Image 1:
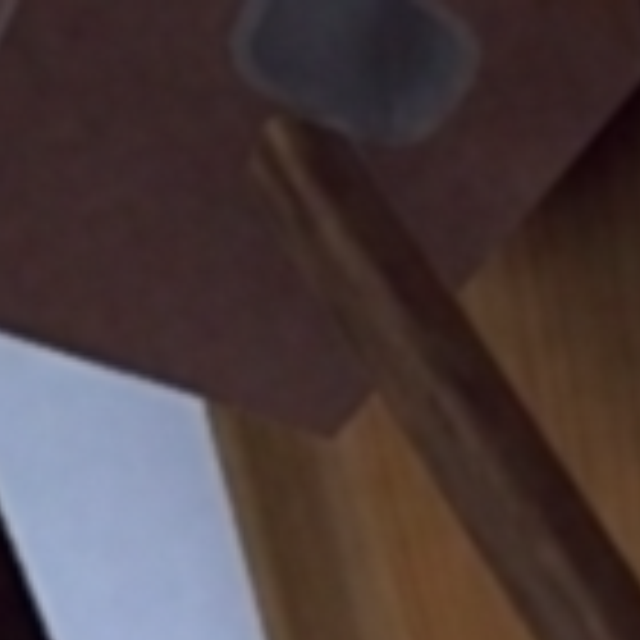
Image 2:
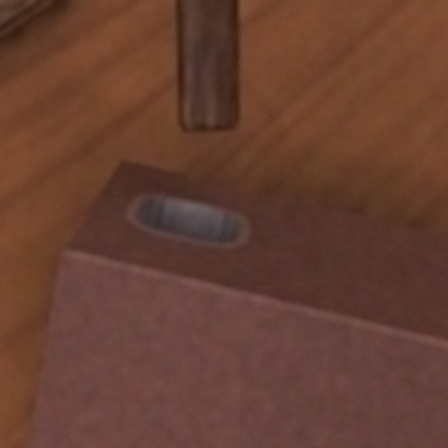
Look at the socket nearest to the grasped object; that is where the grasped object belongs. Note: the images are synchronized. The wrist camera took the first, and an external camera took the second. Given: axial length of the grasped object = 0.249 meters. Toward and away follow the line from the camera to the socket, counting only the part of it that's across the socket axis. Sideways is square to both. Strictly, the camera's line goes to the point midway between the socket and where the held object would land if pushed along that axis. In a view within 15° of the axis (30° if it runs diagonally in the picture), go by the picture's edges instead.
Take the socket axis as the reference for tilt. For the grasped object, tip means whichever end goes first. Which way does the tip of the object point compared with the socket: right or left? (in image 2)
Right
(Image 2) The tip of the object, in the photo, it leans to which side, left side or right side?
right
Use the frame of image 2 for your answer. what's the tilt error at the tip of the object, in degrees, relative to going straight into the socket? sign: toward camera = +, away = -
+16.1°
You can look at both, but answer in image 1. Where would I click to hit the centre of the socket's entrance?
[358, 54]
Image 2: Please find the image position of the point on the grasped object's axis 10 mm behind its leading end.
[207, 25]
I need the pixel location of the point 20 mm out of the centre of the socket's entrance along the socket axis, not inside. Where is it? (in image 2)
[232, 29]
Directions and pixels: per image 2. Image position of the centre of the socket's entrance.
[189, 219]
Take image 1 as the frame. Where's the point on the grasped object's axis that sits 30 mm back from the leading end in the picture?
[527, 516]
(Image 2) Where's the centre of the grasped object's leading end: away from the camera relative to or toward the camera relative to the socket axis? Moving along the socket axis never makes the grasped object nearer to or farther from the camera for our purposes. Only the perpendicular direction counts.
Toward
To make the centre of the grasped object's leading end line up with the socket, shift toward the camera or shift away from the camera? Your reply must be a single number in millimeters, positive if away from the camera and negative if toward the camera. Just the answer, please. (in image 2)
+4.5
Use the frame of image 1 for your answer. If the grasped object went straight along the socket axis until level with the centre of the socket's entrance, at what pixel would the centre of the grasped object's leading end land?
[285, 20]
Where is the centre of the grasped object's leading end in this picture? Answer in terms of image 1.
[296, 155]
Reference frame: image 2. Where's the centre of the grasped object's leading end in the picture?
[209, 131]
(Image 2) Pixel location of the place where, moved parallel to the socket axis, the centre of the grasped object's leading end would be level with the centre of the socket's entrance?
[186, 233]
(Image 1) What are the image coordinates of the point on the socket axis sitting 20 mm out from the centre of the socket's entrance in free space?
[382, 301]
